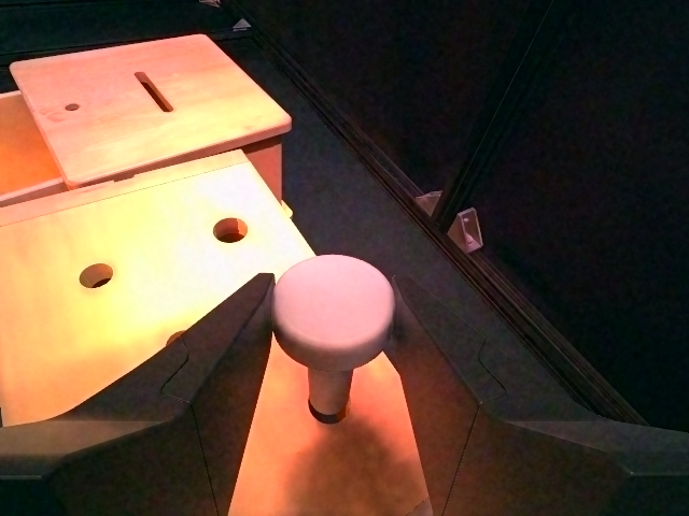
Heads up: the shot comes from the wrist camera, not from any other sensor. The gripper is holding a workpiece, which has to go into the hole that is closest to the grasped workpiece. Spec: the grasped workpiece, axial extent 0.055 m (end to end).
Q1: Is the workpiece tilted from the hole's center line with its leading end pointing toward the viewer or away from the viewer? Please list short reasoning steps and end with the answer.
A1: Leading end at (329, 395)
50 mm back along its center line: (333, 307)
If it were straight, that would be at (349, 333)
The difference has a component of 21.3 px away from the viewer
At about 3.39 px/mm, that's 21.3 / 3.39 = 6.3 mm
Its back end leans asin(6.3 / 50) = 7° that way, so its leading end points toward the viewer
Answer: toward

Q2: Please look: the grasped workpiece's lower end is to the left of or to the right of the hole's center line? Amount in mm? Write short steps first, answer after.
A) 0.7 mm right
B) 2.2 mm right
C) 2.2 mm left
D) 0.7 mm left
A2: Leading end at (329, 395), hole at (329, 401)
Gap along the axis ≈ 7.2 mm
Pushed straight in, it lands at (327, 401)
Its miss has a component of 1.9 px to the left
Scale that way ≈ 2.69 px/mm
Offset = 1.9 / 2.69 = 0.7 mm
Answer: D

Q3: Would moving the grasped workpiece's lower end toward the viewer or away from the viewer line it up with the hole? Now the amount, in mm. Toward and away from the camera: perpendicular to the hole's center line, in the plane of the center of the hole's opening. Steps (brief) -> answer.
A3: Leading end at (329, 395), hole at (329, 401)
Gap along the axis ≈ 7.2 mm
Pushed straight in, it lands at (327, 401)
Its miss has a component of 1.1 px toward the viewer
Scale that way ≈ 2.72 px/mm
Offset = 1.1 / 2.72 = 0.4 mm
Answer: 0.4 mm away

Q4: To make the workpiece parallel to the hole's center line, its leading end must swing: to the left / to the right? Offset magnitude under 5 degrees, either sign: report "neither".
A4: left
